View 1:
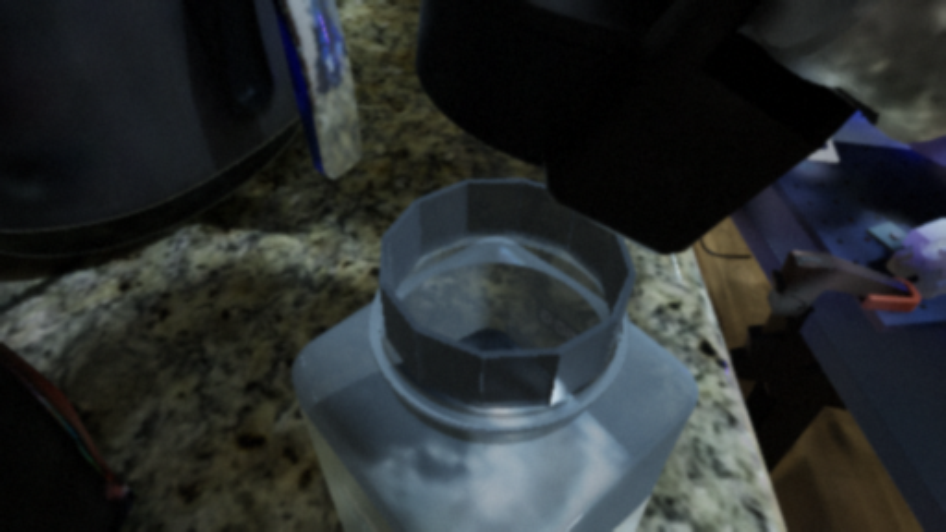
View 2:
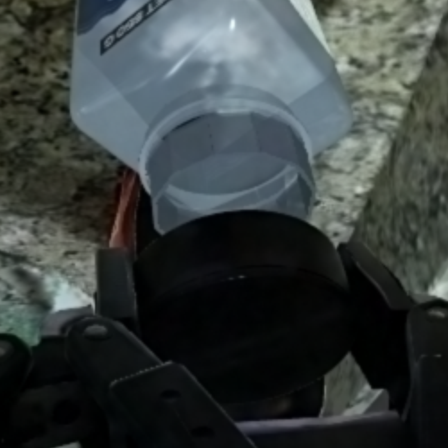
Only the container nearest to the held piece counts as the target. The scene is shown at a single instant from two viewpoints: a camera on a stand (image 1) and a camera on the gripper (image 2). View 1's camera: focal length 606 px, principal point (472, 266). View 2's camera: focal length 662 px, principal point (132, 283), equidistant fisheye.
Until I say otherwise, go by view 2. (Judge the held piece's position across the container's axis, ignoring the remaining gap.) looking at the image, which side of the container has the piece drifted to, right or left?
left

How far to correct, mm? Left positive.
-3 mm

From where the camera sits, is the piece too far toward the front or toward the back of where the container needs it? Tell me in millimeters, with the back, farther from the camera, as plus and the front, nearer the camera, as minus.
-13 mm

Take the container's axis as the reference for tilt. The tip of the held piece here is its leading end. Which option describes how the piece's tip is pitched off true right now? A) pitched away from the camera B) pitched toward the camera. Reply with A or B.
A
